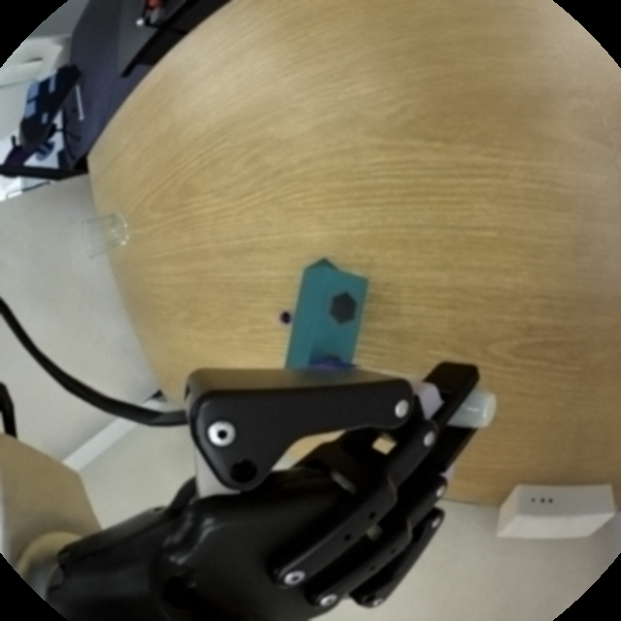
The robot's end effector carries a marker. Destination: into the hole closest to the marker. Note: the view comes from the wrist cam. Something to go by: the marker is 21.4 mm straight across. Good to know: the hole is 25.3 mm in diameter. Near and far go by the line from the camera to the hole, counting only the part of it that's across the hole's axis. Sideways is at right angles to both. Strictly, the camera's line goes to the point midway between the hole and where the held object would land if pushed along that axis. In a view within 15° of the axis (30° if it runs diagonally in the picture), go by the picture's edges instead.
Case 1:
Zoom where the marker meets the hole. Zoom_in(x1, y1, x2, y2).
zoom_in(270, 320, 400, 450)
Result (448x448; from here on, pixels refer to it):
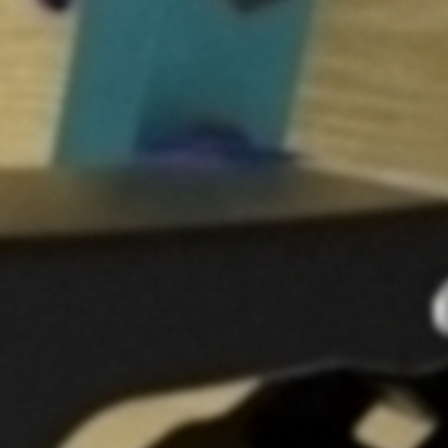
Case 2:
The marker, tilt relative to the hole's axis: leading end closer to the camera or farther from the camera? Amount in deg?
closer, 2 deg
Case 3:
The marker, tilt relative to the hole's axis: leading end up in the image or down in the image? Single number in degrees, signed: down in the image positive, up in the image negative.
9
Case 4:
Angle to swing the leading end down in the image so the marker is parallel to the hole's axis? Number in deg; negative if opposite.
-9
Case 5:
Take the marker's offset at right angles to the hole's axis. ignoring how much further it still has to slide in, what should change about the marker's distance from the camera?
make it farther
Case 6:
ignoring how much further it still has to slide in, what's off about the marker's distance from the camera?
it's too close
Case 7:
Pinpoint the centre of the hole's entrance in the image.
(210, 176)
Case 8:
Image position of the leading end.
(156, 175)
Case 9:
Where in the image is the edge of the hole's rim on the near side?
(168, 152)
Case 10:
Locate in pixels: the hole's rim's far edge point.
(248, 199)
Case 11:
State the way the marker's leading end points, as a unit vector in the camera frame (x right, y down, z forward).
[-0.54, 0.04, 0.84]
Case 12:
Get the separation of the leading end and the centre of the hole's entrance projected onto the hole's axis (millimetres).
2 mm
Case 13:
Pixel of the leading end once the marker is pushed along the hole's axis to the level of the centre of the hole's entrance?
(152, 173)
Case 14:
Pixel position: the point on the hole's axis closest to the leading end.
(213, 178)
